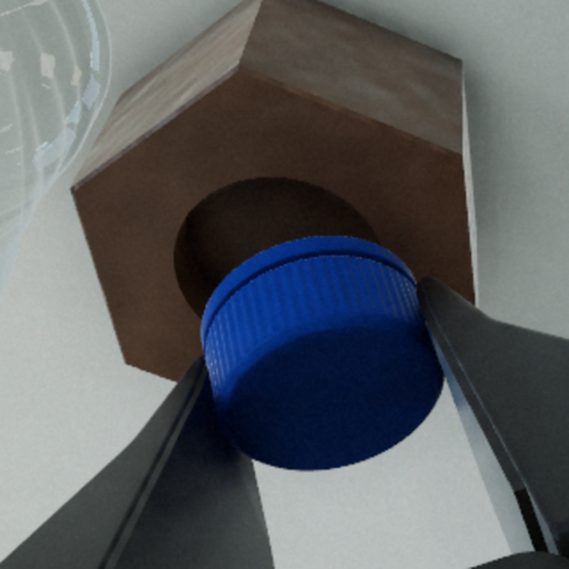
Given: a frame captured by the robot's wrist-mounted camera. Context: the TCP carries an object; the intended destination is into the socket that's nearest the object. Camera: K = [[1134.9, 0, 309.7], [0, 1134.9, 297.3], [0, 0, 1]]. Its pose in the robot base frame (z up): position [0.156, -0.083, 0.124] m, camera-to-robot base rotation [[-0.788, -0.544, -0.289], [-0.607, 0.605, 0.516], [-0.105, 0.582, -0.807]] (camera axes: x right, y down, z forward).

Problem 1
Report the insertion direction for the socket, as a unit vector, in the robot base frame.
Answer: [0.00, 0.00, -1.00]
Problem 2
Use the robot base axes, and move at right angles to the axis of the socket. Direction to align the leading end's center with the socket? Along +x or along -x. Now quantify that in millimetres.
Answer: +x, 4 mm
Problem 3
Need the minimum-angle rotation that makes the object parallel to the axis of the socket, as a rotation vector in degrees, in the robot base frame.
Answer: [-4, 19, 0]
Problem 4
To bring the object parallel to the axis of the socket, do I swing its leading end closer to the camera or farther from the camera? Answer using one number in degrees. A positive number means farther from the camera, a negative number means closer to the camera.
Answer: 6
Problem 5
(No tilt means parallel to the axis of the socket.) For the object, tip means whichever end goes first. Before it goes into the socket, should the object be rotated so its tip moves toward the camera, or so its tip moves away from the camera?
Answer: It should be rotated so its tip moves away from the camera.
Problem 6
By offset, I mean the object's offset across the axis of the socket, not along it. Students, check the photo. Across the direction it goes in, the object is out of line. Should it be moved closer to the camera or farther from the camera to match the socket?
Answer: Farther
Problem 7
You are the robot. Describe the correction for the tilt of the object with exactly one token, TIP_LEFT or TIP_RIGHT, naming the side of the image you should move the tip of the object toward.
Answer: TIP_RIGHT
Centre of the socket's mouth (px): (279, 270)
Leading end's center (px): (311, 319)
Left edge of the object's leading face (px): (200, 321)
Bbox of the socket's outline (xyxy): [173, 177, 385, 353]
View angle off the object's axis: 46°
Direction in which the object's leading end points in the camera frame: [-0.19, -0.69, 0.70]
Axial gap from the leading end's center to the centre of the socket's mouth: 13 mm
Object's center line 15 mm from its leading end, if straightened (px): (298, 390)
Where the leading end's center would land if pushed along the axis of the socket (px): (320, 267)
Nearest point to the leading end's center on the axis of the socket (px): (267, 322)
